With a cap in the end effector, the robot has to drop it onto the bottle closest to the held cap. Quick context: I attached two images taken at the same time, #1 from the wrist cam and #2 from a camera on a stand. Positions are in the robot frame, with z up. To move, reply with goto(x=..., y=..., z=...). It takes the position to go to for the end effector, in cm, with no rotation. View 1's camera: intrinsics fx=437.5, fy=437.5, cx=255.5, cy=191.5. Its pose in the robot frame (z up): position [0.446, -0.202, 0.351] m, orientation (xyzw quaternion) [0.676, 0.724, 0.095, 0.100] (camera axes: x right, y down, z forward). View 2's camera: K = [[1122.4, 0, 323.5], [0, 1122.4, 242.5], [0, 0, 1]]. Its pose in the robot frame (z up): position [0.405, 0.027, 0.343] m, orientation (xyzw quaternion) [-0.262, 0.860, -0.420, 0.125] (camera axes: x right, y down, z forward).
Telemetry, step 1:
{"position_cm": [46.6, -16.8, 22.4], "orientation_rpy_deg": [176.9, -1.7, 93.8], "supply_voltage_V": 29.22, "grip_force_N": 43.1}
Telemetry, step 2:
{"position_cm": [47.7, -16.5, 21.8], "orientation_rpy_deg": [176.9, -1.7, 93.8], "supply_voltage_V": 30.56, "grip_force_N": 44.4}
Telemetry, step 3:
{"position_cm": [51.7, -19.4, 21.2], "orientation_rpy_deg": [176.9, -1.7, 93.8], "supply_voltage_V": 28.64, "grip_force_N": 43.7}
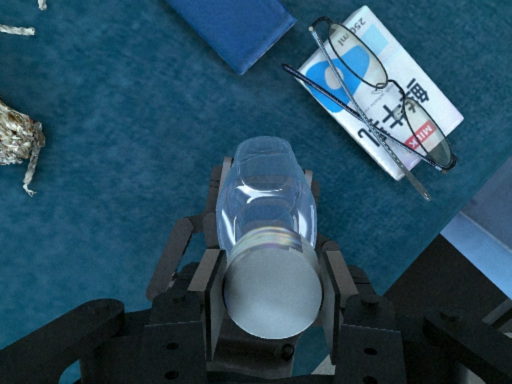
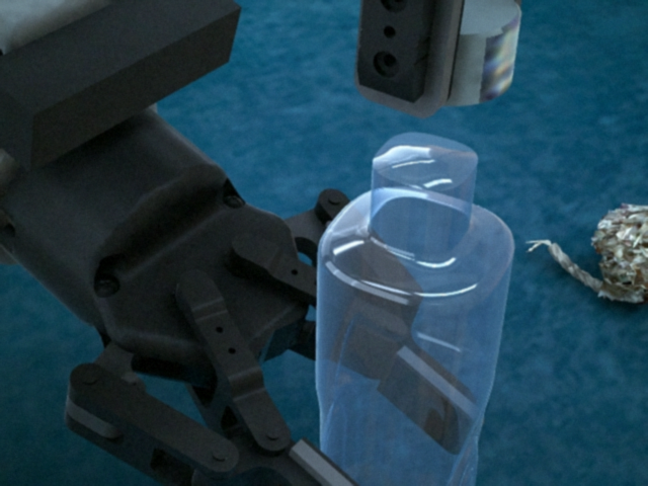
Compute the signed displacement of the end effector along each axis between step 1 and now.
[5.1, -2.6, -1.2]
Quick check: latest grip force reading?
43.7 N
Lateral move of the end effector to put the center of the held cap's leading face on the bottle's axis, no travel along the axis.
goto(x=52.1, y=-19.6, z=21.2)
